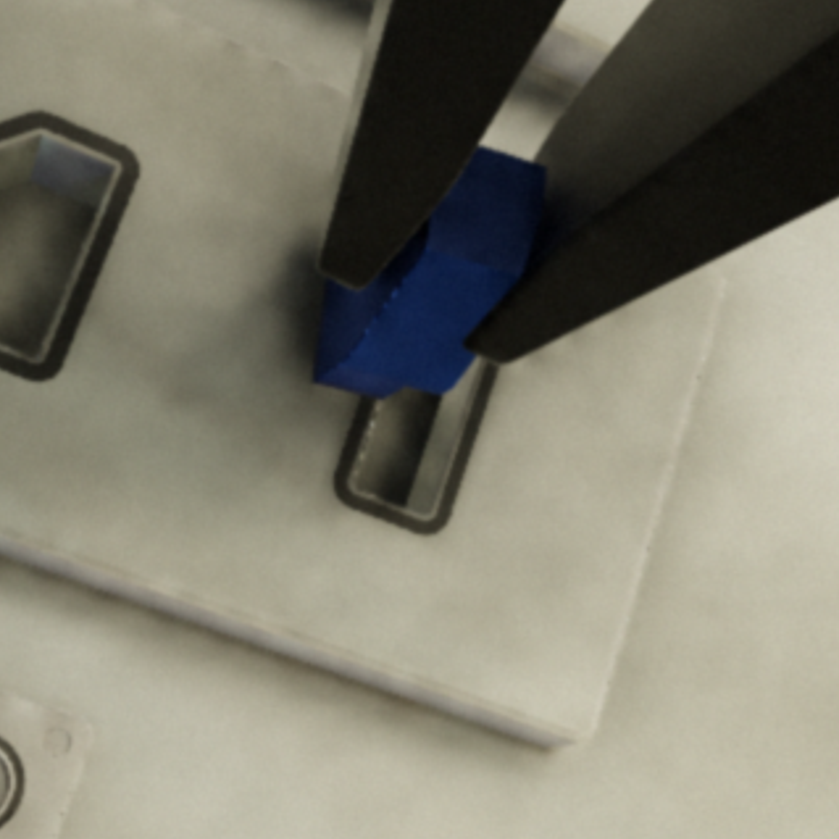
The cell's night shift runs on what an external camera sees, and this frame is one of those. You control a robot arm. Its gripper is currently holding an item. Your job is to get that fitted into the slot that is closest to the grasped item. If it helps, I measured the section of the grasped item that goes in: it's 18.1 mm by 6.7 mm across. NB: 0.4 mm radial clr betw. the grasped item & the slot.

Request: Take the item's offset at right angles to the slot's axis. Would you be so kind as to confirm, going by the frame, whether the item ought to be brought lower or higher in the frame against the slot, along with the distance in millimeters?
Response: Lower, 9 mm

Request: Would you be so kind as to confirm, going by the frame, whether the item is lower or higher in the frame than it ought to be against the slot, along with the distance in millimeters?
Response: Higher, 9 mm

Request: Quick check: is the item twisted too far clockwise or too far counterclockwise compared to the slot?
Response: counterclockwise

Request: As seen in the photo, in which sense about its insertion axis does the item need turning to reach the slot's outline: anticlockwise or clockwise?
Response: clockwise

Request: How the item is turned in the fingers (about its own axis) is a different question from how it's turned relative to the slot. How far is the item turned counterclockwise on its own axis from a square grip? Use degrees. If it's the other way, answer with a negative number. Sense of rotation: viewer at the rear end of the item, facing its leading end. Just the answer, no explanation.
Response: 12

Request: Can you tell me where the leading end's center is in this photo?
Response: (360, 294)

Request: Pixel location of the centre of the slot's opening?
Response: (423, 403)

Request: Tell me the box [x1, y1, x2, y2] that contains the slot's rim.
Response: [351, 292, 493, 517]

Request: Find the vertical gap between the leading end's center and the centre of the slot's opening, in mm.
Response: 3 mm

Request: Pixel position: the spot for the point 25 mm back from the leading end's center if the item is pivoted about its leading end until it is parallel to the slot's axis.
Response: (443, 203)

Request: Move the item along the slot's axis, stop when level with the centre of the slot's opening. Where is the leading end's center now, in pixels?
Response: (351, 303)

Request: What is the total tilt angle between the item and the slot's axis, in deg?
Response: 8°
